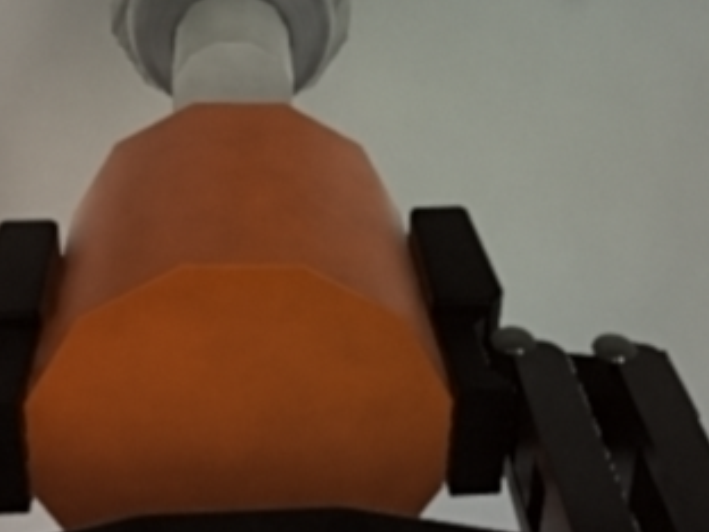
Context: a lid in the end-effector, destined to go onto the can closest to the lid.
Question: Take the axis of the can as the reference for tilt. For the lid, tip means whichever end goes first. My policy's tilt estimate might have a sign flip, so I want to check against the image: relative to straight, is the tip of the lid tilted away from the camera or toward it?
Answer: The tip is tilted away from the camera.
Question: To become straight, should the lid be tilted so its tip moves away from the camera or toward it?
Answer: It should be tilted so its tip moves toward the camera.
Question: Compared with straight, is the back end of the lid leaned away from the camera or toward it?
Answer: Toward the camera
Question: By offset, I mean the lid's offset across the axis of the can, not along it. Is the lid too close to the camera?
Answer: No.
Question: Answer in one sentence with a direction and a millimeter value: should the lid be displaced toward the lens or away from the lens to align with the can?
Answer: It should be displaced 7 mm toward the lens.
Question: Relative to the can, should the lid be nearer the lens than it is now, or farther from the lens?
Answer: Nearer
